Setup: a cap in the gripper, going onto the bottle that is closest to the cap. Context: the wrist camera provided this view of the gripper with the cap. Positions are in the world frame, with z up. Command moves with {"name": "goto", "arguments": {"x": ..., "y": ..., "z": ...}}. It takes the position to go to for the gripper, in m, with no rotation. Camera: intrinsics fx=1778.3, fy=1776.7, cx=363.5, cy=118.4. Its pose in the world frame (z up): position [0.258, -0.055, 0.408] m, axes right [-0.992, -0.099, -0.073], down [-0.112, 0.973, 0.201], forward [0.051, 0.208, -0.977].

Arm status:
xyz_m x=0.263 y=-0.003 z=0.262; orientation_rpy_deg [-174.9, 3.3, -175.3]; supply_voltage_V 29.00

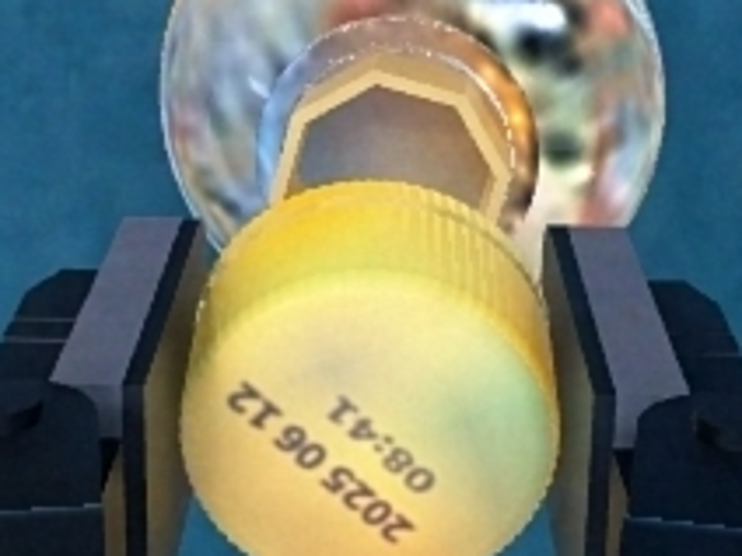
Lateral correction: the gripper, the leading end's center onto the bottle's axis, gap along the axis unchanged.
{"name": "goto", "arguments": {"x": 0.264, "y": -0.008, "z": 0.262}}
